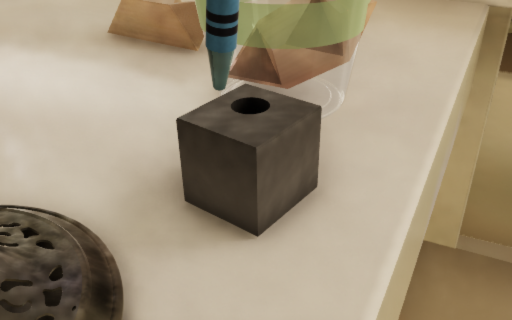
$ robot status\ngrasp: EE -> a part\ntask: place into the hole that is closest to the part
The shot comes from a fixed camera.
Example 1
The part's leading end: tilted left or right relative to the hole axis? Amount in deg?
left, 5.1°

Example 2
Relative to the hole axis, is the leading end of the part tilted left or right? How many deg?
left, 5.1°

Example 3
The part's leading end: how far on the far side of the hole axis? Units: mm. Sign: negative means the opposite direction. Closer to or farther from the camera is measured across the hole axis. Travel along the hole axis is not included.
-4.4

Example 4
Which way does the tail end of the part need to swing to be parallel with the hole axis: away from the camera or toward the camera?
away

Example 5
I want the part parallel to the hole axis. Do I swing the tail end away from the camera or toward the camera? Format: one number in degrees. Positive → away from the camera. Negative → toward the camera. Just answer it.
9.6

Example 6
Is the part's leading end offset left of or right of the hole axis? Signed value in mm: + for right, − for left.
-8.3
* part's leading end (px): (219, 88)
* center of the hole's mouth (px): (250, 105)
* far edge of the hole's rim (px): (249, 97)
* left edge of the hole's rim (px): (230, 106)
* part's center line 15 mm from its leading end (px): (221, 36)
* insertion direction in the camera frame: [0.02, 0.85, 0.52]
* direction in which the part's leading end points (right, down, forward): [-0.08, 0.76, 0.65]
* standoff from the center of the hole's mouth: 7.5 mm
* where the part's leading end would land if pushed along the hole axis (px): (220, 113)
